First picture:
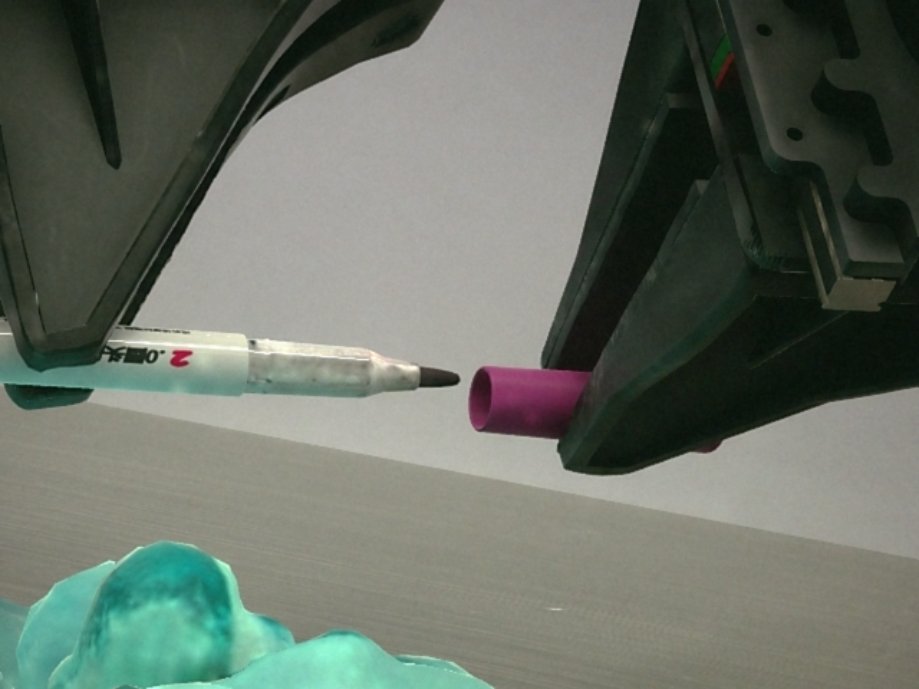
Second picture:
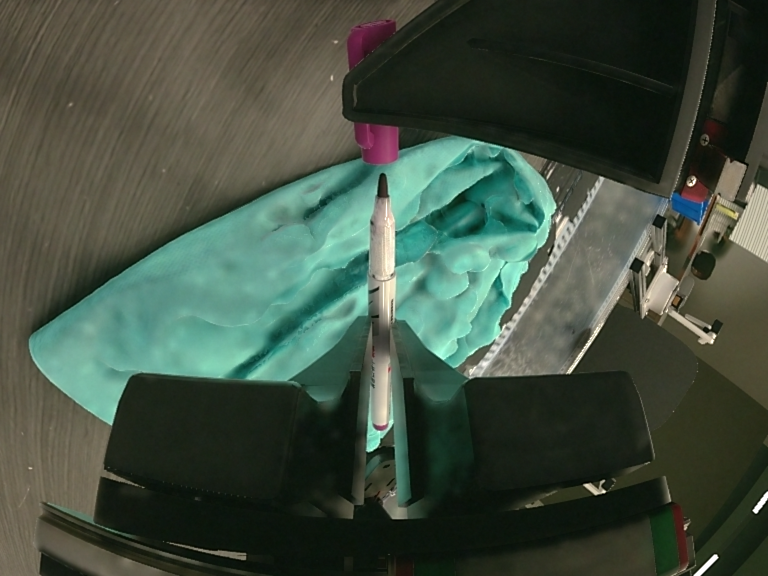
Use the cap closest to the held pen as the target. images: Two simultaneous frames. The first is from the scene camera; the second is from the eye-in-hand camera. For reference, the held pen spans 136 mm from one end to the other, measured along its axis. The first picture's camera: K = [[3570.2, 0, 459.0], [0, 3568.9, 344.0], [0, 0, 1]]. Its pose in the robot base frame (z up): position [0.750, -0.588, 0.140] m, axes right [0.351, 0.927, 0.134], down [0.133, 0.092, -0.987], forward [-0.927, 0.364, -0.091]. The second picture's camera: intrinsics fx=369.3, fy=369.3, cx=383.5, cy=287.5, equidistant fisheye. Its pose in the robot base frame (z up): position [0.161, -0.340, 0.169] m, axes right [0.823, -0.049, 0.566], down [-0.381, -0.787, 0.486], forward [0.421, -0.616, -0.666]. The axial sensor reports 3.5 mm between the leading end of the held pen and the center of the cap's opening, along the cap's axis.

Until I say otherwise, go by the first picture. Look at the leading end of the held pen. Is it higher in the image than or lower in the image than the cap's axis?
Higher

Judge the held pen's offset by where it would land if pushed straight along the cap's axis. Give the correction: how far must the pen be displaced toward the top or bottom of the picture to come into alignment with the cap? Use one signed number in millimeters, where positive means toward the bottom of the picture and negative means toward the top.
+3 mm

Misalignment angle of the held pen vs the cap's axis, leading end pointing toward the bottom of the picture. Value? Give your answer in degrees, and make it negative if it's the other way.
-1.0

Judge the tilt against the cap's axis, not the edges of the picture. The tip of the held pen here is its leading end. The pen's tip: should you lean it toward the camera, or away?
away
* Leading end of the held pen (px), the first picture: (459, 379)
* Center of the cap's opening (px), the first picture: (480, 398)
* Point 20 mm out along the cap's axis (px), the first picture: (363, 389)
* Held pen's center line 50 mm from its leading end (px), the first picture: (157, 360)
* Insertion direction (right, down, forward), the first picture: [0.93, 0.08, 0.36]
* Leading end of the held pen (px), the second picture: (382, 172)
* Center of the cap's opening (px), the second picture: (380, 159)
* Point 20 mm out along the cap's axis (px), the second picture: (383, 217)
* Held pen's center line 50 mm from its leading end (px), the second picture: (381, 302)
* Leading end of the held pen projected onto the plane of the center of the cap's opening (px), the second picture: (382, 162)
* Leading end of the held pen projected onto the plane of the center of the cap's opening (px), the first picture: (479, 381)

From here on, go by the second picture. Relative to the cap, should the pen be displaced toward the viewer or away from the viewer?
Away from the viewer
